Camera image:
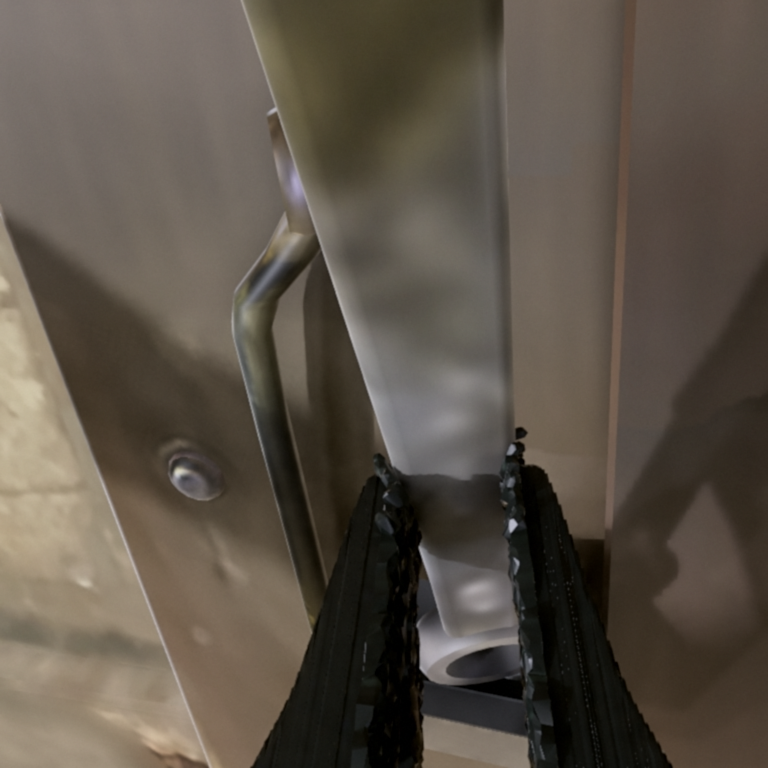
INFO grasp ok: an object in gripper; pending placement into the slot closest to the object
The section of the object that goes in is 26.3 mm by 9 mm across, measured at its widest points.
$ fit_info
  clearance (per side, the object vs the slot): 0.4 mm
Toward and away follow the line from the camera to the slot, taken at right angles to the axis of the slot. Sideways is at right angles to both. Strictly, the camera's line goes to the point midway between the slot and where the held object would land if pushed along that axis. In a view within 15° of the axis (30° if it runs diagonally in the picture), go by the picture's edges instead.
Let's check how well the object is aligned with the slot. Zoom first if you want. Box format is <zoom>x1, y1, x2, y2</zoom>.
<zoom>300, 408, 660, 768</zoom>
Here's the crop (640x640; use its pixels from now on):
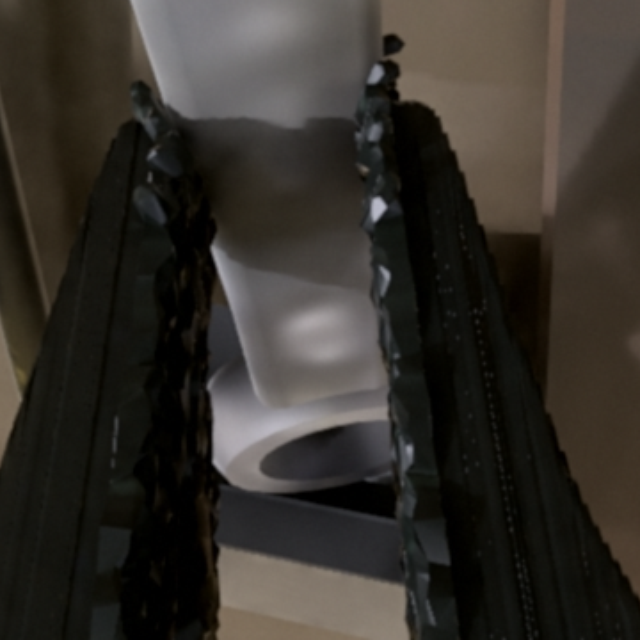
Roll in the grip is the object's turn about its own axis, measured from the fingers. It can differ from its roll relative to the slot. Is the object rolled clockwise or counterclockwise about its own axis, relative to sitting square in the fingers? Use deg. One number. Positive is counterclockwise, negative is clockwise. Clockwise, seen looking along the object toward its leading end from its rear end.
11
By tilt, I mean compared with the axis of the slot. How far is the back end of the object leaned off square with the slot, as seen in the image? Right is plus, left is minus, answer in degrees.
3°
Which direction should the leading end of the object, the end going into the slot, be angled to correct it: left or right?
right
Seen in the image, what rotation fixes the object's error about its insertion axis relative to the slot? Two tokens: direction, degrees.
clockwise 24
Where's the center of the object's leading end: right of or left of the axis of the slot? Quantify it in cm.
0.45 cm right
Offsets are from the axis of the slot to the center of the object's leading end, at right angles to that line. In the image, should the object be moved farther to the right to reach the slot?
No
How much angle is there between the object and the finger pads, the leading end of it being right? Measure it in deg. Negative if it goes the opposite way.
0
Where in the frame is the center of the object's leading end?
[337, 446]
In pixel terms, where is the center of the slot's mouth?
[296, 454]
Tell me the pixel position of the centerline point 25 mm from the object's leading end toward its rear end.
[323, 371]
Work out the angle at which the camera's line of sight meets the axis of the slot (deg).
17
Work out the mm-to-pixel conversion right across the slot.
8.9
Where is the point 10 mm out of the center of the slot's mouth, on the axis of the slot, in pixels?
[284, 429]
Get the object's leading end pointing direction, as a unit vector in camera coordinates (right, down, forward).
[0.15, 0.55, 0.82]
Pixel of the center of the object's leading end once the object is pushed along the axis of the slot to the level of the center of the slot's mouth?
[339, 451]
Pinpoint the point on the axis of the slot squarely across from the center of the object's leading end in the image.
[294, 450]
